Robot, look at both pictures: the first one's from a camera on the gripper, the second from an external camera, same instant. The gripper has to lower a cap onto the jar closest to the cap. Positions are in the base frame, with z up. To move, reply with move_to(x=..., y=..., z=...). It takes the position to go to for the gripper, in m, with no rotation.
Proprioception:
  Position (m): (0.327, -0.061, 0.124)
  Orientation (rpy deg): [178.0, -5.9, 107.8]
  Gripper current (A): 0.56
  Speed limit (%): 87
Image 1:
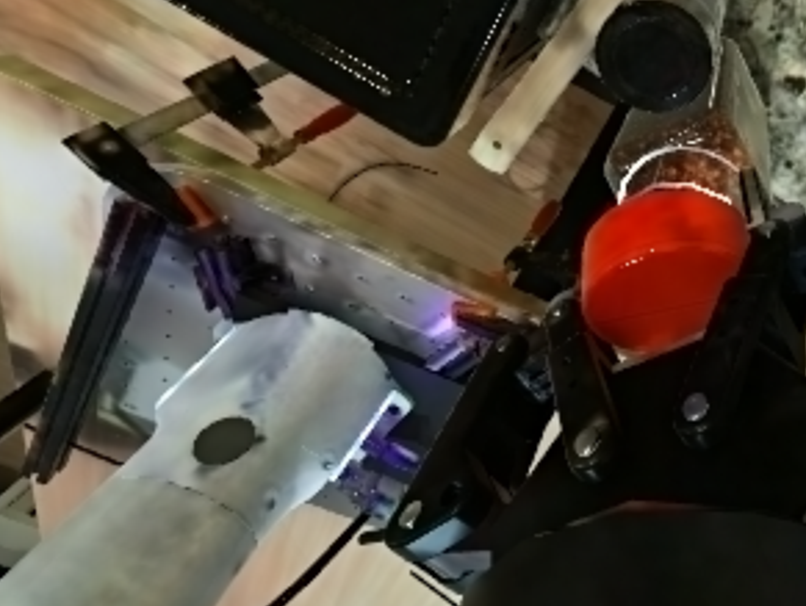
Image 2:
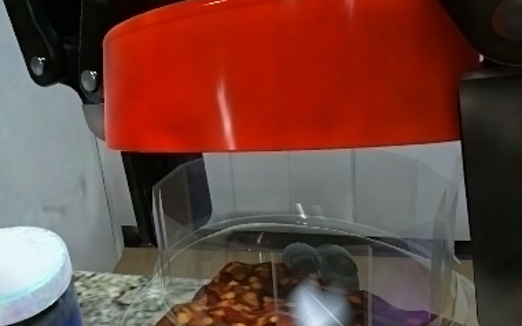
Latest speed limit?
87%
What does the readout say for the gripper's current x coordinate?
0.327 m
